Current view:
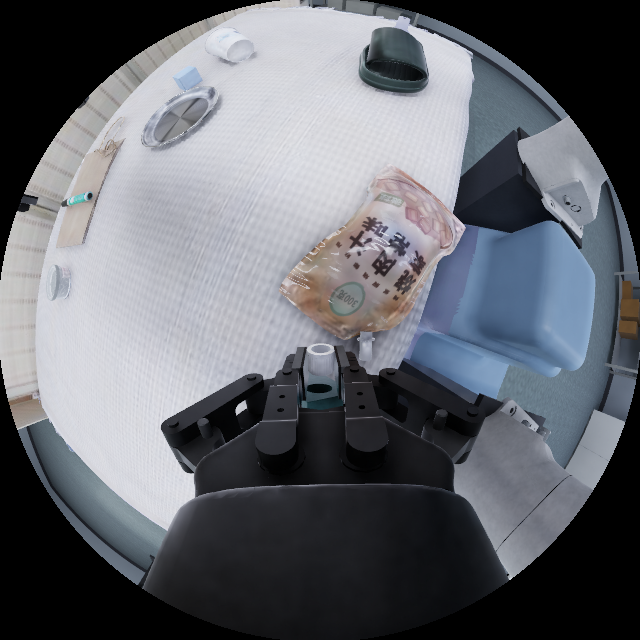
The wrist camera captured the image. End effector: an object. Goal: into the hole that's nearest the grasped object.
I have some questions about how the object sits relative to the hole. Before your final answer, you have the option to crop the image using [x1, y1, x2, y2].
[260, 320, 360, 420]
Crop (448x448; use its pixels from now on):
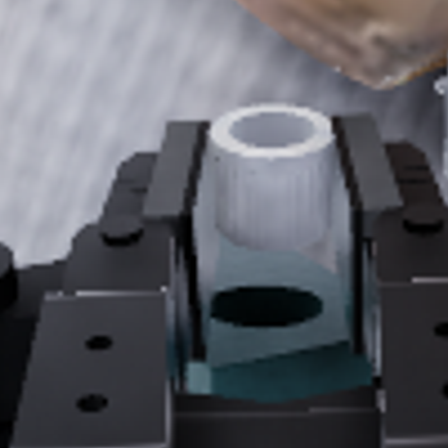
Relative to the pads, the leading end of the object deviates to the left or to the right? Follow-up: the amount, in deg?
Left, 2 degrees
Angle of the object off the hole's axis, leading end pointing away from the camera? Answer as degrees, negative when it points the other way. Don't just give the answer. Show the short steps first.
If it were straight, the object would be seen about 74° from end-on
It's seen about 60° from end-on
Its rear end leans 74 - 60 = 14° nearer to the camera, so its leading end points further from the camera
So: +14
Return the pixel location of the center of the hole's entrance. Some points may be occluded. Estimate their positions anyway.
(263, 305)
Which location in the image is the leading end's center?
(273, 223)
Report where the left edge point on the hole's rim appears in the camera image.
(201, 304)
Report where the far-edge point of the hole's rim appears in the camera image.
(263, 285)
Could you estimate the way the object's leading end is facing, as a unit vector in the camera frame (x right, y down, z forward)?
[0.01, 0.96, 0.29]
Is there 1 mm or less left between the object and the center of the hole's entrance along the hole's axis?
No
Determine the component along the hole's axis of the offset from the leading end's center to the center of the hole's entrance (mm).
14.2 mm
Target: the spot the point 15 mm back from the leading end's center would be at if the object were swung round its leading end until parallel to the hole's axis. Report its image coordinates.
(274, 131)
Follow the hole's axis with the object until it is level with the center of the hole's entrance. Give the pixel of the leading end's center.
(273, 306)
